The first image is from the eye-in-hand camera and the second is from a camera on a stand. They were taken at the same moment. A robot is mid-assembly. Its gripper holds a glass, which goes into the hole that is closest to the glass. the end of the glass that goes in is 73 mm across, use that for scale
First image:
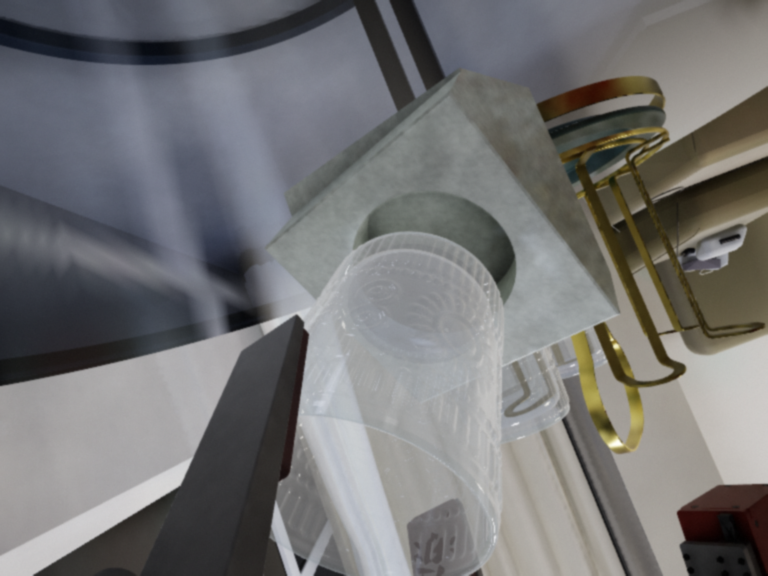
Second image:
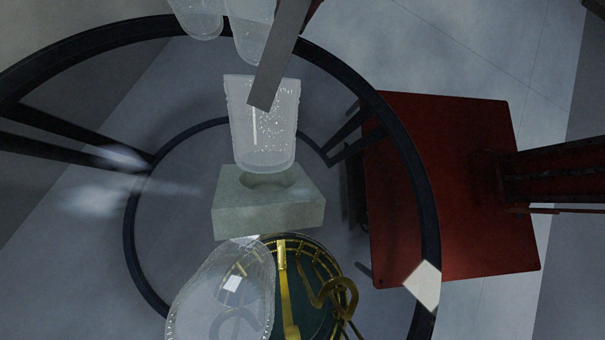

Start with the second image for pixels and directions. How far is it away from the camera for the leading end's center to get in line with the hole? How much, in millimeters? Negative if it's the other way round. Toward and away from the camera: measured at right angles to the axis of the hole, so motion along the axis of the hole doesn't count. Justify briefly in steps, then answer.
The second image: leading end at [265, 162], hole at [268, 177]
The first image: leading end at [417, 301], hole at [431, 268]
Let g be the gap along the axis, d the offset away from the second image's camera, and s the offset to the right in the second image
s ≈ -4.2 mm
In the second image it looks 18.1 mm out along the axis: 0.91 g + 0.42 d = 18.1
In the first image it looks 15.1 mm out along the axis: 0.54 g - 0.57 d - 0.62 s = 15.1
Solving: g = 20.9 mm, d = -2.1 mm
Answer: 2.1
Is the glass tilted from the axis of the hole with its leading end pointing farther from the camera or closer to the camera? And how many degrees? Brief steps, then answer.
If it were straight, the glass would be seen about 69° from end-on
It's seen about 69° from end-on
Its back end leans 69 - 69 = 0°
Answer: 0°
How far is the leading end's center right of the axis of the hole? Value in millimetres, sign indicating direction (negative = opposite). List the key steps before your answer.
Leading end at [265, 162], hole at [268, 177]
Gap along the axis ≈ 20.9 mm
Pushed straight in, it lands at [265, 178]
Its miss has a component of 3.3 px left
Scale that way ≈ 0.79 px/mm
Offset = 3.3 / 0.79 = 4.2 mm
Answer: -4.2
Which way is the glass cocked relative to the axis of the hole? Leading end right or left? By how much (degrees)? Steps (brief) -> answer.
Leading end at [265, 162]
50 mm back along its center line: [264, 122]
If it were straight, that would be at [265, 122]
The difference has a component of 0.7 px left
At about 0.89 px/mm, that's 0.7 / 0.89 = 0.8 mm
Its back end leans asin(0.8 / 50) = 1° that way, so its leading end points right
Answer: 1° right
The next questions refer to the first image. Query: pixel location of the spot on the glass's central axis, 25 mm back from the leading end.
[405, 339]
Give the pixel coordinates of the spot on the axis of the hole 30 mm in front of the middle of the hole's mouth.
[419, 306]
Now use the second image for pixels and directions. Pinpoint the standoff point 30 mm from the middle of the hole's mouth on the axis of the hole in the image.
[268, 155]
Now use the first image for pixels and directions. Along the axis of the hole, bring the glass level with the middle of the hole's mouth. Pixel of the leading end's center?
[425, 275]
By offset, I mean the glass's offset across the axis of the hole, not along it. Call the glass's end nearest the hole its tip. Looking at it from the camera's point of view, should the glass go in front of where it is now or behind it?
front
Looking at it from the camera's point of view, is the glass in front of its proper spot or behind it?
behind
